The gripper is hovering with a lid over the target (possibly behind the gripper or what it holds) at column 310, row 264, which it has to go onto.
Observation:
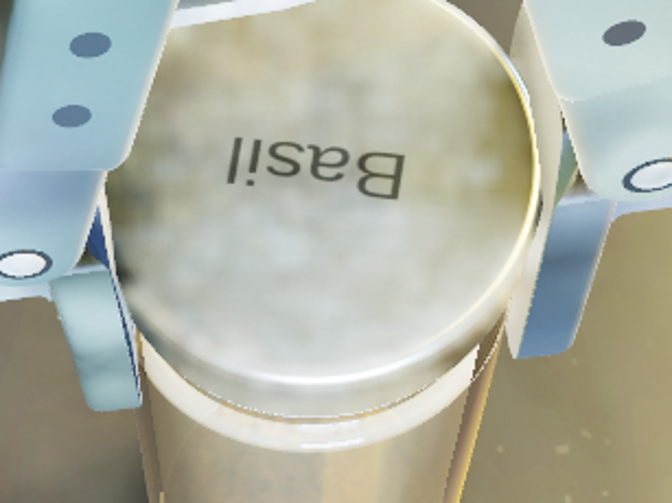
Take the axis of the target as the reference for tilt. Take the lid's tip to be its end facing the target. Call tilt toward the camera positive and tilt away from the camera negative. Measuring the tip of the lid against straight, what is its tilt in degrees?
-10°
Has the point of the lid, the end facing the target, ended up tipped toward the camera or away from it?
Away from it
